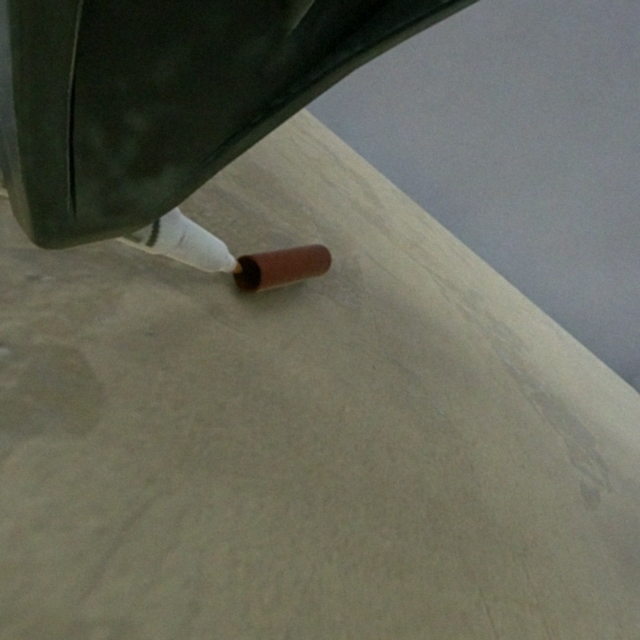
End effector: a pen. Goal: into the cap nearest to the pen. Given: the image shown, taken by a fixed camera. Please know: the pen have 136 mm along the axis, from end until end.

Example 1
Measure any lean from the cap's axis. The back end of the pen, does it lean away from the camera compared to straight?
No
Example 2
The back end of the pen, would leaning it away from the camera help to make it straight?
Yes
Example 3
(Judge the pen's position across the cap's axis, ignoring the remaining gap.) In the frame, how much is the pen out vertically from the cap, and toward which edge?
1.5 mm, toward the top edge
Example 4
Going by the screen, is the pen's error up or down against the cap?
The error is up on the screen.
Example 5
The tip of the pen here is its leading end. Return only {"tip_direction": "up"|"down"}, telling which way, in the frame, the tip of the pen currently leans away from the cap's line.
{"tip_direction": "down"}
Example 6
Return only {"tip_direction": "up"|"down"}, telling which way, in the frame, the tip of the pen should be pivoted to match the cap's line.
{"tip_direction": "up"}
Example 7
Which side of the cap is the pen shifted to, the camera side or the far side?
The camera side, 0.9 mm.
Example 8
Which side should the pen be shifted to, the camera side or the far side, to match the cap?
The far side, 0.9 mm.
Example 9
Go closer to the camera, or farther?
Farther.
